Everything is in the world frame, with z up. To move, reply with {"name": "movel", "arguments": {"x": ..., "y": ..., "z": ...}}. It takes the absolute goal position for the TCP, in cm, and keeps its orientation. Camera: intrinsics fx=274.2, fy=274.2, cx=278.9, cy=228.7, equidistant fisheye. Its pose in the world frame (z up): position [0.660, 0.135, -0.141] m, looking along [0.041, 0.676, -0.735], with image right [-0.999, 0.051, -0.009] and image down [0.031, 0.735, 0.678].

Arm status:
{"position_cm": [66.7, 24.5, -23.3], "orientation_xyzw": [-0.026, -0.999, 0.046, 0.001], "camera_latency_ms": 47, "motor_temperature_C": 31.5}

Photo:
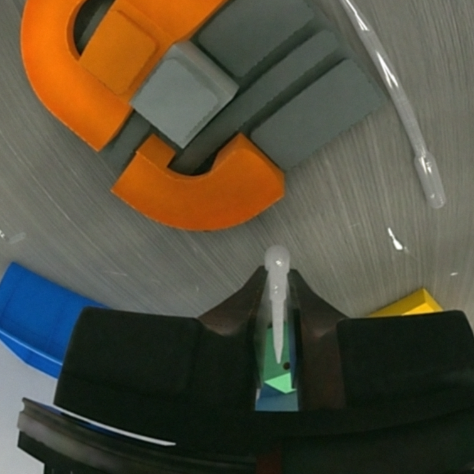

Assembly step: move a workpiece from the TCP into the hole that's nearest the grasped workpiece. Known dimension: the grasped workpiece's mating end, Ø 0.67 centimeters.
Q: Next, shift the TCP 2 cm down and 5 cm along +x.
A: {"name": "movel", "arguments": {"x": 71.7, "y": 24.5, "z": -25.3}}
